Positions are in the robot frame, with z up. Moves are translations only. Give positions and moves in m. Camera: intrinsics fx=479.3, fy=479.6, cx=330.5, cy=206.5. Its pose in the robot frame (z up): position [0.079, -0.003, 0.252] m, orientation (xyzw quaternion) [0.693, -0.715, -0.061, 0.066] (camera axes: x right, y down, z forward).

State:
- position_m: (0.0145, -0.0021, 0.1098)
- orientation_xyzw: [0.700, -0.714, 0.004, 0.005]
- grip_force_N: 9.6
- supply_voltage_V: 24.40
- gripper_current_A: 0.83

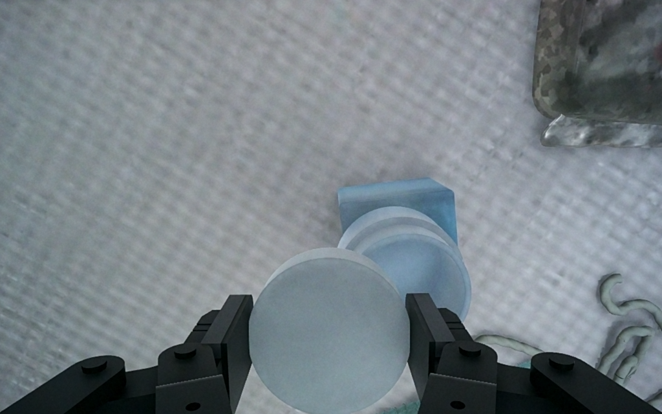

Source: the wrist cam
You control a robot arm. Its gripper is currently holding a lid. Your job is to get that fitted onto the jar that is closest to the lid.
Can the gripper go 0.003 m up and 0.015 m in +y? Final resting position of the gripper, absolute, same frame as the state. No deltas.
(0.0145, 0.0129, 0.1128)
